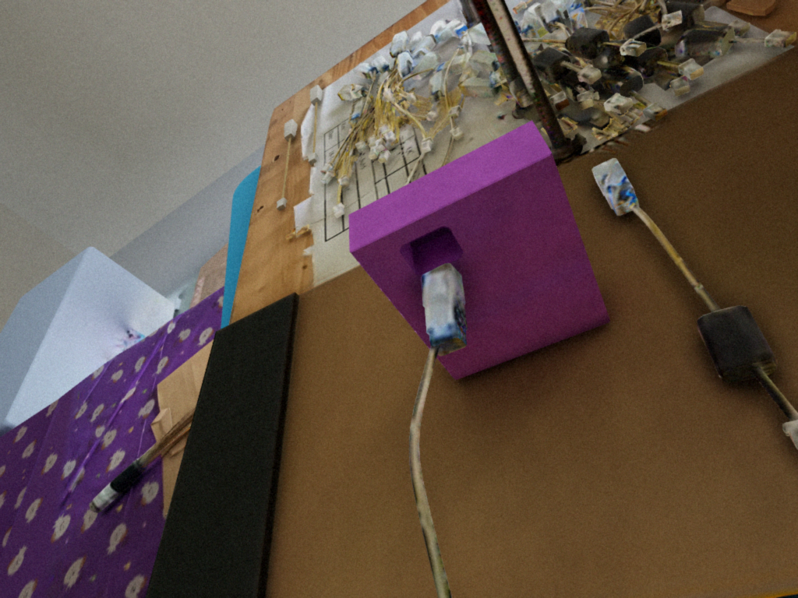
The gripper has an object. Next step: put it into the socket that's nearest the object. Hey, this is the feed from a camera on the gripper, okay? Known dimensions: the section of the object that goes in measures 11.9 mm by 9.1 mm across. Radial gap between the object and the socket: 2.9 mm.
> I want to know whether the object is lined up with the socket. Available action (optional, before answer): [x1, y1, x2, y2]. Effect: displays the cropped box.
[330, 170, 540, 380]
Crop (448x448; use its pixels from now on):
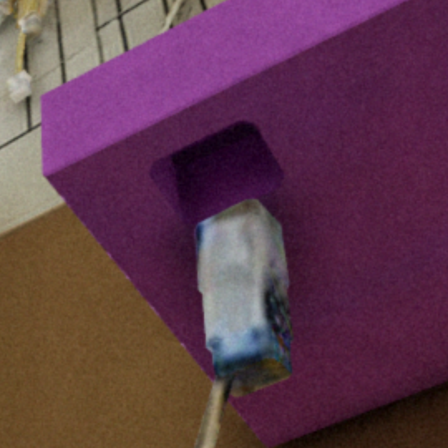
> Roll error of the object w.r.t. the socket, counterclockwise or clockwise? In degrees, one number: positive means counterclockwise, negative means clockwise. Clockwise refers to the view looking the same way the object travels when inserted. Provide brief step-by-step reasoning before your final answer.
Across its leading end, its midline runs from [206, 239] to [268, 207]
Matched to the socket, that would run from [204, 236] to [270, 210]
So it's rolled about 8° counterclockwise
So: 8
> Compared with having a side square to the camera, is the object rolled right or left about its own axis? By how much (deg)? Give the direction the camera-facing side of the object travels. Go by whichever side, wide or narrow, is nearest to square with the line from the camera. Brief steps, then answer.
Across its leading end, its midline runs from [206, 239] to [268, 207]
Square to the camera, that would run from [200, 229] to [273, 218]
So it's rolled about 27° left
So: 27° left
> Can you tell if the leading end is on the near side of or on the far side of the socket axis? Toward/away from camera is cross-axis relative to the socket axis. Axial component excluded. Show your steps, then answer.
Leading end at [236, 223], socket at [217, 175]
Gap along the axis ≈ 1.3 mm
Pushed straight in, it lands at [235, 218]
Its miss has a component of 46.0 px to the far side
Scale that way ≈ 4.82 px/mm
Offset = 46.0 / 4.82 = 9.5 mm
So: Far side
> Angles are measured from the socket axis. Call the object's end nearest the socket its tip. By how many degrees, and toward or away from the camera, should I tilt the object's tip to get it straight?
3 degrees, away from the camera.
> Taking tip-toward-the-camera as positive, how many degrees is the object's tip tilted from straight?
3 degrees
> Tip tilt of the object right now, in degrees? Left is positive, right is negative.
-3°
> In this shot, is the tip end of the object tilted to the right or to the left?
It's tilted to the right.
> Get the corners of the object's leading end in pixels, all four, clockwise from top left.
[190, 224], [253, 191], [283, 223], [221, 254]
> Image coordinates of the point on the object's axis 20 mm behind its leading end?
[250, 322]
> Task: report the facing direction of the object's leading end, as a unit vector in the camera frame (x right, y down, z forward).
[-0.04, -0.75, 0.66]
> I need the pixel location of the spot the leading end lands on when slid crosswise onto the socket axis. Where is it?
[218, 180]
